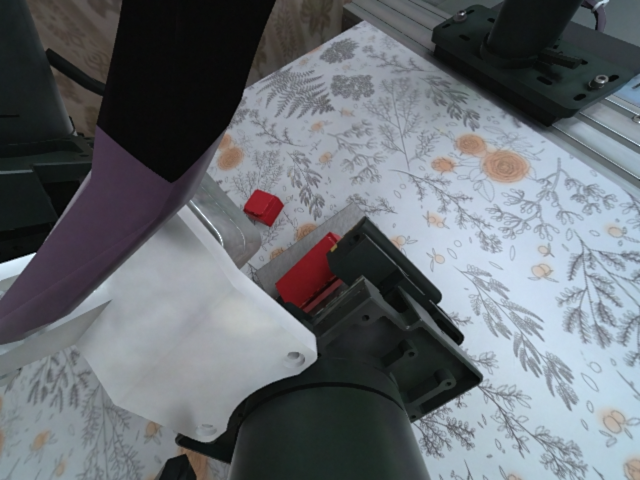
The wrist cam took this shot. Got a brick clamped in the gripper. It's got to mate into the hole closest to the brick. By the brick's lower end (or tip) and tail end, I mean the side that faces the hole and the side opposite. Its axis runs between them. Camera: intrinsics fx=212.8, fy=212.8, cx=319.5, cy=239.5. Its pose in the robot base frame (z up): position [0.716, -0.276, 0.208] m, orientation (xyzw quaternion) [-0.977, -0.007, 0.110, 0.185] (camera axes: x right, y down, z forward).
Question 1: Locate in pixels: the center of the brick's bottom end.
(322, 274)
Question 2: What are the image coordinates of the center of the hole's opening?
(325, 275)
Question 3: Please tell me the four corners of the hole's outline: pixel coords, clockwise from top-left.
(287, 282), (344, 240), (366, 268), (305, 313)
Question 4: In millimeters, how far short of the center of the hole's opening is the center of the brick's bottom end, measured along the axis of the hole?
Can't tell exactly at this size: probably 0 to 18 mm. A closer look would settle it.
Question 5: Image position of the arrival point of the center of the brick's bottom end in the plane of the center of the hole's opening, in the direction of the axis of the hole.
(325, 277)
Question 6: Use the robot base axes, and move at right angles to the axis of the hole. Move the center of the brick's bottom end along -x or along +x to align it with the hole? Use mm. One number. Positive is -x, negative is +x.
-0.2
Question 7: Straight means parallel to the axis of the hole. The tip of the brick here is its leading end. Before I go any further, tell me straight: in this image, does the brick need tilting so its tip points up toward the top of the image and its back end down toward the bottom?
No
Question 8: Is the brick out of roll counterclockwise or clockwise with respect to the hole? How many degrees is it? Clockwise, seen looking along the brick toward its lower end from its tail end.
1° counterclockwise
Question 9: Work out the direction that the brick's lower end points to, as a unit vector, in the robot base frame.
[0.23, 0.21, -0.95]
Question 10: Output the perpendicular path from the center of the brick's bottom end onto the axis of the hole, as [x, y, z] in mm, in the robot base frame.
[0.2, 1.9, 0.0]
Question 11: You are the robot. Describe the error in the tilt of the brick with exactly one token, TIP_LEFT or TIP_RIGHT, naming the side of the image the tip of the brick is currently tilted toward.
TIP_RIGHT
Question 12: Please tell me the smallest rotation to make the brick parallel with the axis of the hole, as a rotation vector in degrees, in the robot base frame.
[-12, 14, 0]
